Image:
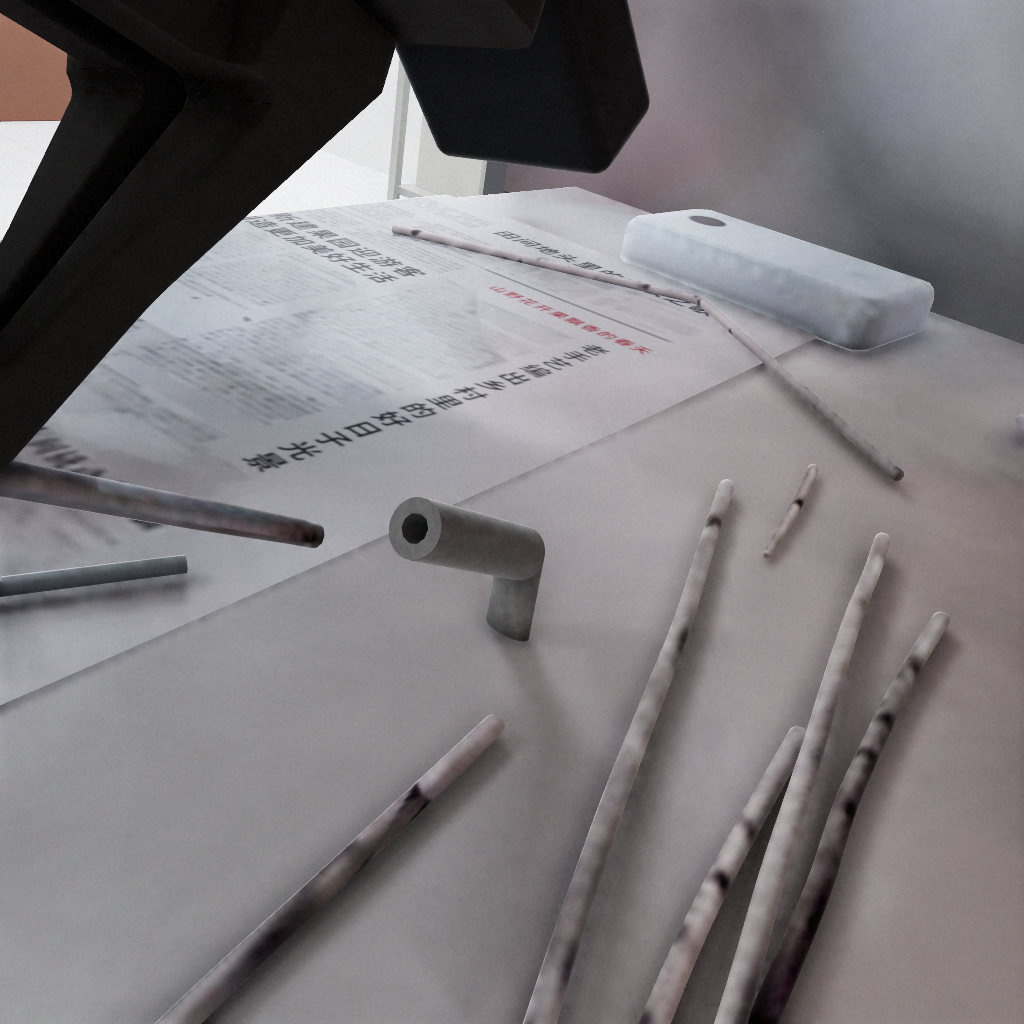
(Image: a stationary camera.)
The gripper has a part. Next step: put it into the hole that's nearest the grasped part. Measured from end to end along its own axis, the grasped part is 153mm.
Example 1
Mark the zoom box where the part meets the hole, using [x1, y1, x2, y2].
[200, 390, 540, 730]
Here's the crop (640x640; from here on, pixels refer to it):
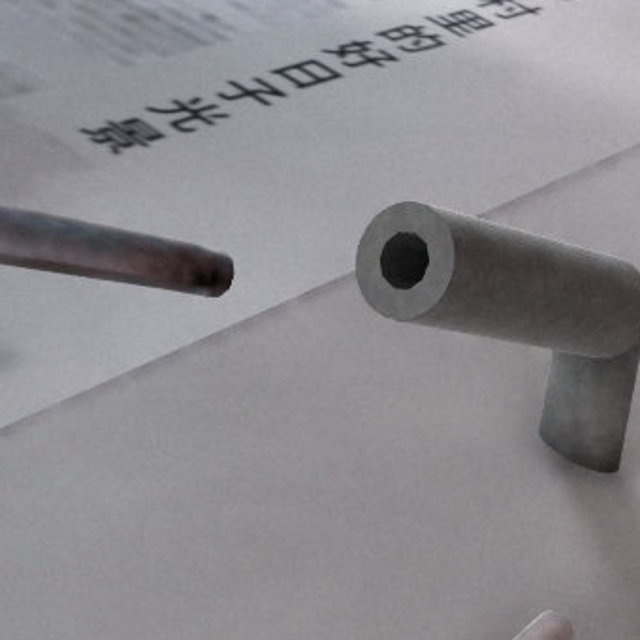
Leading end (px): (216, 273)
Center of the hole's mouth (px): (404, 260)
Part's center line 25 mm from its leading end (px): (28, 239)
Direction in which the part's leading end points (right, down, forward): [0.48, 0.14, 0.87]

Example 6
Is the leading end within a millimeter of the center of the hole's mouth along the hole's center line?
No
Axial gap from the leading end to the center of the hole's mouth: 25.2 mm
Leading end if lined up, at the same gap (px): (254, 225)
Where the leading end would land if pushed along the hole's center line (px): (368, 303)

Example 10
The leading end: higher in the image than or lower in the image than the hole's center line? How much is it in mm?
Lower, 5.3 mm

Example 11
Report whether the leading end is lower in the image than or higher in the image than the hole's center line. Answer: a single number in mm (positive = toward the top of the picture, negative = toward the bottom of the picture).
-5.3

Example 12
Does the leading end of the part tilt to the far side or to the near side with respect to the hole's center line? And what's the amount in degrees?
Far side, 0.6°

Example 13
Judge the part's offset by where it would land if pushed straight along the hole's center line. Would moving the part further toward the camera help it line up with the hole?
Yes

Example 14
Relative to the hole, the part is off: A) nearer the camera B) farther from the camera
B
